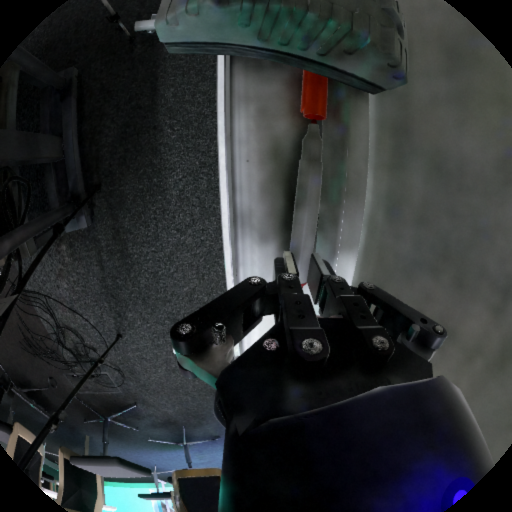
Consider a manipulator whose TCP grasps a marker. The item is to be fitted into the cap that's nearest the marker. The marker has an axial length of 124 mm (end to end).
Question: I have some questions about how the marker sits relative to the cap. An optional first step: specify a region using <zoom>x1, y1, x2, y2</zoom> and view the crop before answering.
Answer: <zoom>250, 80, 350, 180</zoom>
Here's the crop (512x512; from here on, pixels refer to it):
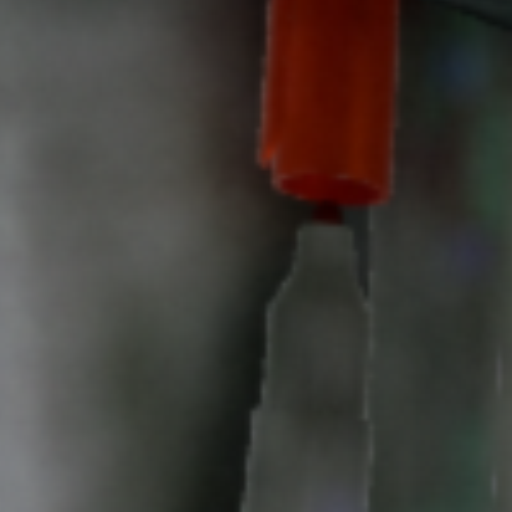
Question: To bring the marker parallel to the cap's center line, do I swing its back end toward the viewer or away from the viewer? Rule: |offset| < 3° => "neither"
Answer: neither
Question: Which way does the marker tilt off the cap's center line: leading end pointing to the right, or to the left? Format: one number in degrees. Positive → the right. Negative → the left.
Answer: -1
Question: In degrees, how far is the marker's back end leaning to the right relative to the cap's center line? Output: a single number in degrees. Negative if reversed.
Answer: 1
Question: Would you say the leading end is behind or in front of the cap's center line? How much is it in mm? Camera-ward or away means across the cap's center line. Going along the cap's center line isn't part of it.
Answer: Can't tell exactly from this view: probably between 11.0 mm in front and 1.0 mm behind. A closer look or another angle would help.
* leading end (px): x=328, y=200
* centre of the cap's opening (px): x=331, y=189
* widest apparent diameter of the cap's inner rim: 105 px
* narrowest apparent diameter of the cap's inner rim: 27 px
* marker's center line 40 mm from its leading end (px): x=307, y=488
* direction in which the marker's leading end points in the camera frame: [0.06, -0.93, -0.37]
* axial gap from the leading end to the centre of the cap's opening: 2.2 mm
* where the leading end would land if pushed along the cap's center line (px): x=329, y=185
